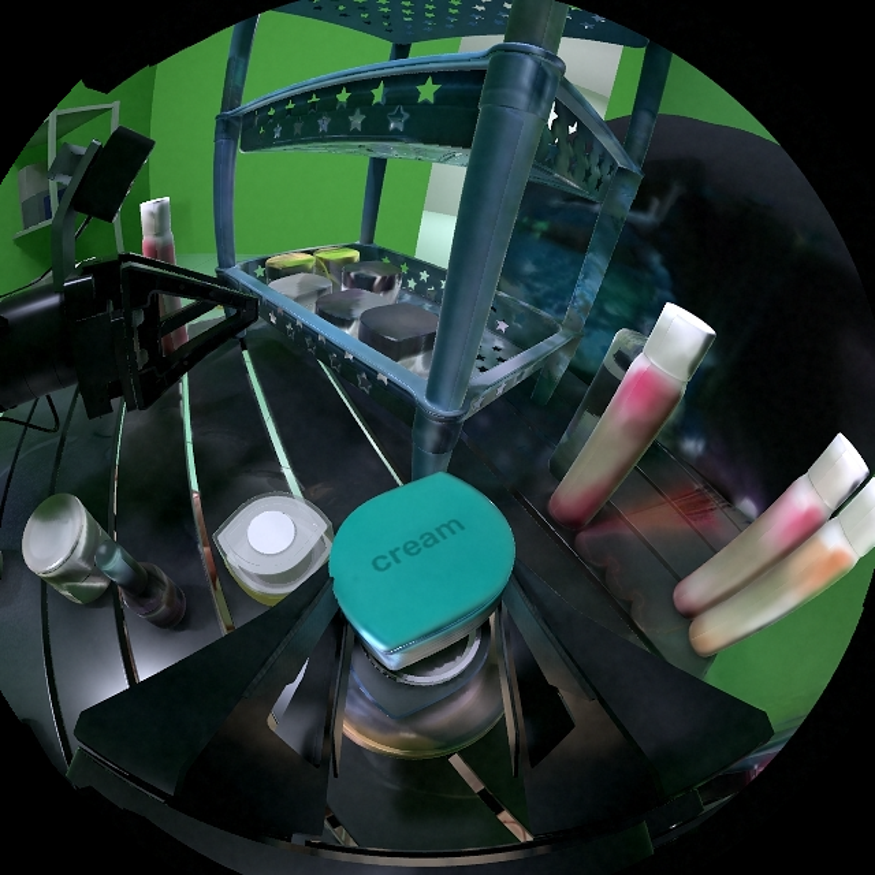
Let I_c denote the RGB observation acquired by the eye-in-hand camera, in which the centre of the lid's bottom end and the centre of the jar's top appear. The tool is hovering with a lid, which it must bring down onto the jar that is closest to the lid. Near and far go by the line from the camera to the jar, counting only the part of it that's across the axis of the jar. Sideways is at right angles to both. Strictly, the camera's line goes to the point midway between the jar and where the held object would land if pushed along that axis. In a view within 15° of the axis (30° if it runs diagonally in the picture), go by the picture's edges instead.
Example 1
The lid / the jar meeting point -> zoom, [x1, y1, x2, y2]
[230, 460, 580, 810]
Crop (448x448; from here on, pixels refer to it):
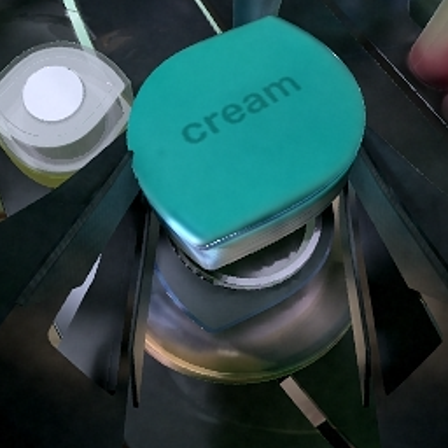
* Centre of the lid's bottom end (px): (247, 146)
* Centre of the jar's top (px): (246, 210)
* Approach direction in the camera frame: [-0.19, 0.71, 0.68]
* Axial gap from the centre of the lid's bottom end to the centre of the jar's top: 7 mm
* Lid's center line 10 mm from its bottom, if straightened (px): (254, 128)
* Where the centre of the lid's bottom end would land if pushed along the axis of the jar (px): (242, 157)
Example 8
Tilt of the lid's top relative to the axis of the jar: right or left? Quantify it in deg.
Left, 13 degrees
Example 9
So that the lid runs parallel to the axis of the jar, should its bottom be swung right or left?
Left
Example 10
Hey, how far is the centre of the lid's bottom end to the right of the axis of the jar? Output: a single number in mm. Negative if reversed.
-6
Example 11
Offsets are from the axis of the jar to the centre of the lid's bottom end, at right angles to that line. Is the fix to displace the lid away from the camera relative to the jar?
No
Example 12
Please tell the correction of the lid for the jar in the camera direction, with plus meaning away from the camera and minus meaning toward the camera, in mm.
-12 mm
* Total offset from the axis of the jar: 14 mm
